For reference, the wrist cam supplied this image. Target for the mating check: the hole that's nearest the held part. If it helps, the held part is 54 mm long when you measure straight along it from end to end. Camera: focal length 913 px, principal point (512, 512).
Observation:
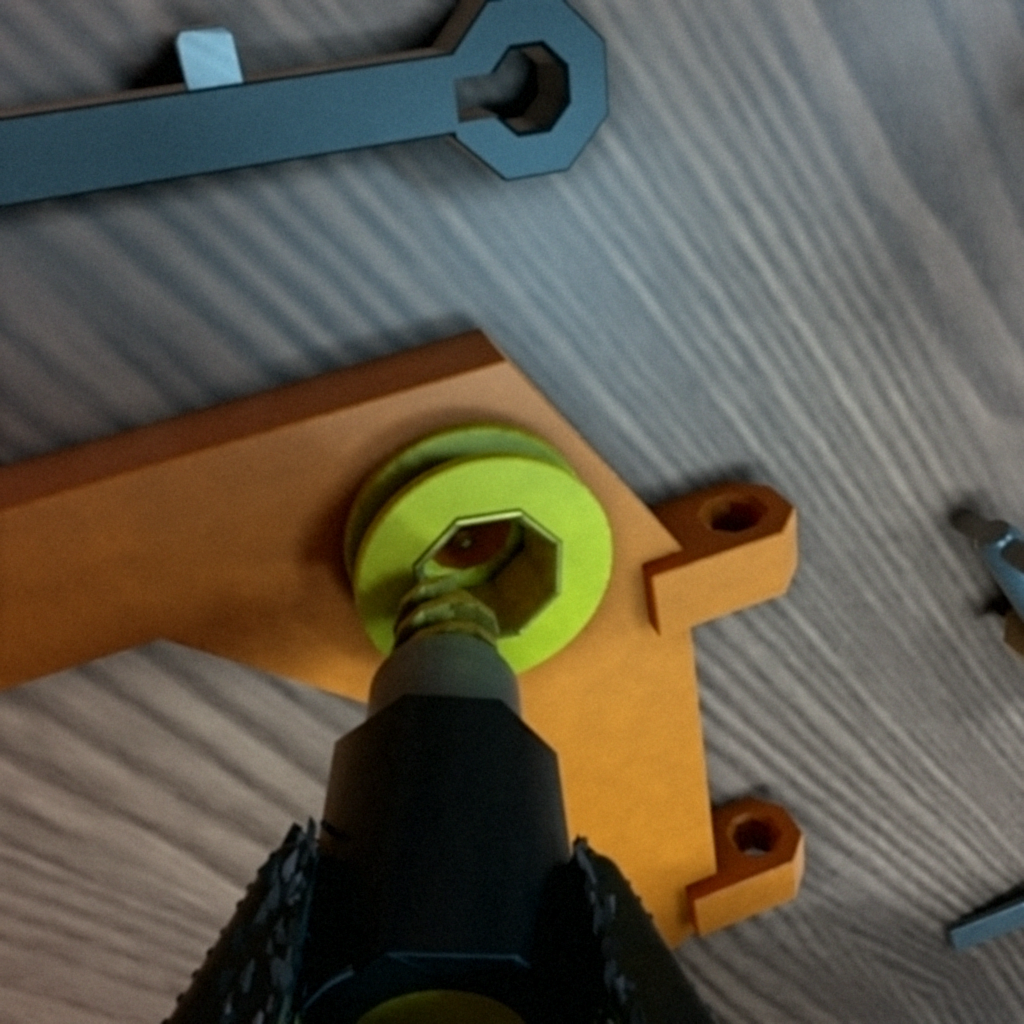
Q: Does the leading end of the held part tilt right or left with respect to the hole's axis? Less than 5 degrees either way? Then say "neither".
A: right

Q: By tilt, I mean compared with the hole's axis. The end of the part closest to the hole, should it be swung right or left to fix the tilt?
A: It should be swung left.

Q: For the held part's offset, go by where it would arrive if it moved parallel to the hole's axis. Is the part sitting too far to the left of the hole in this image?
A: Yes

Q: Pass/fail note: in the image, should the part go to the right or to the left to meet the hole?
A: To the right

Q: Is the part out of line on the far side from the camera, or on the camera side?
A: On the camera side, 2.2 mm.

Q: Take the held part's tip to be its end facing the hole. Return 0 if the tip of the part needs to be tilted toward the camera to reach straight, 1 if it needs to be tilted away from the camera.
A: 0

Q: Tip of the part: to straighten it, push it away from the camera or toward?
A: Toward

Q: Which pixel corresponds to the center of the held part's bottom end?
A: (446, 612)

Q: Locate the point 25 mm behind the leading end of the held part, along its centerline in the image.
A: (444, 758)

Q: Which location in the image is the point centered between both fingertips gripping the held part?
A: (441, 897)

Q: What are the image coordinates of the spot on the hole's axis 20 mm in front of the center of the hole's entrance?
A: (538, 678)

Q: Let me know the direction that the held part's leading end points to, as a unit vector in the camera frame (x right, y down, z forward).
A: [-0.05, -0.47, 0.88]

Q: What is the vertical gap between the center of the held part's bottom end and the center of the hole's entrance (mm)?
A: 5.1

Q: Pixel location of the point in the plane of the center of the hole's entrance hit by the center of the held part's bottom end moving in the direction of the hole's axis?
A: (437, 589)

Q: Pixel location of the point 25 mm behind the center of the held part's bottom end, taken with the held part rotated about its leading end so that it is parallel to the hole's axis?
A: (503, 755)

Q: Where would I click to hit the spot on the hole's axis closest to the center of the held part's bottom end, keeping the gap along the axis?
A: (501, 602)
